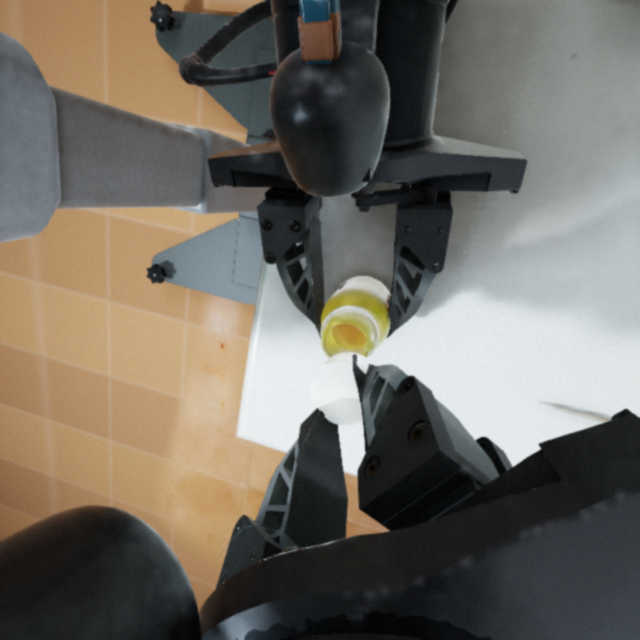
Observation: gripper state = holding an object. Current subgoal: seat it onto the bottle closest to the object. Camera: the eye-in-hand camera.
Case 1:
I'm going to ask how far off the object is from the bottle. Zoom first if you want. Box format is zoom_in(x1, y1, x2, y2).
zoom_in(260, 280, 450, 470)
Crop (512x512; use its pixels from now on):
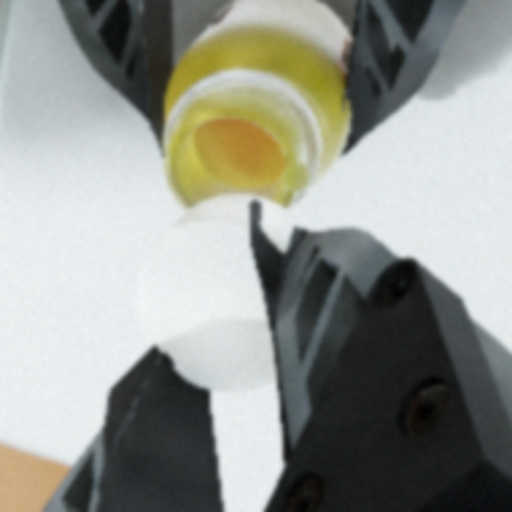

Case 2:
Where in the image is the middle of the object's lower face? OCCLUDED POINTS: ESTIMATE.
(242, 276)

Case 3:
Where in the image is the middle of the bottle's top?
(234, 173)

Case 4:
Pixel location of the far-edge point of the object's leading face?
(214, 349)

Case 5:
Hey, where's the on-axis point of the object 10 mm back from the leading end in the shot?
(229, 295)

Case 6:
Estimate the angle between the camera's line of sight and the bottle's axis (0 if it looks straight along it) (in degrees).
23 deg

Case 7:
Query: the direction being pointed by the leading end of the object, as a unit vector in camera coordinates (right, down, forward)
[0.31, -0.16, 0.94]

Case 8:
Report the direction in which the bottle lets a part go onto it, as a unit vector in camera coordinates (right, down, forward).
[0.22, -0.29, 0.93]

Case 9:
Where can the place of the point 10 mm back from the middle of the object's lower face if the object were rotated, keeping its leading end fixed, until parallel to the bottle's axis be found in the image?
(234, 302)

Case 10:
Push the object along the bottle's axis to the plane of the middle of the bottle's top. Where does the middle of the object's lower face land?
(250, 251)

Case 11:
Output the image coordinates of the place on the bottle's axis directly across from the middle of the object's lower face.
(225, 194)

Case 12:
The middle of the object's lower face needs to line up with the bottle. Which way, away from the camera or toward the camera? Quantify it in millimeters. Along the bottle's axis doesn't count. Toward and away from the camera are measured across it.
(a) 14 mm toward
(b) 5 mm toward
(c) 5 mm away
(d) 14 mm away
a

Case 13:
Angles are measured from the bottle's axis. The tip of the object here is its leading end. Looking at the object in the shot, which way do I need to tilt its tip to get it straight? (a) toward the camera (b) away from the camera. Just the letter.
a

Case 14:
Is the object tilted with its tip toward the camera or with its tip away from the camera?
It's tilted 6° with its tip away from the camera.

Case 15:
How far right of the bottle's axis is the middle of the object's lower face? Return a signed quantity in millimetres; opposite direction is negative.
8

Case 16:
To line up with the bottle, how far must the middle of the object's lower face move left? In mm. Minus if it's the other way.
8

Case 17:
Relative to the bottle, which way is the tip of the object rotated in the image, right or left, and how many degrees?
Right, 7 degrees

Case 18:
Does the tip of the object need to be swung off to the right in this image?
No.
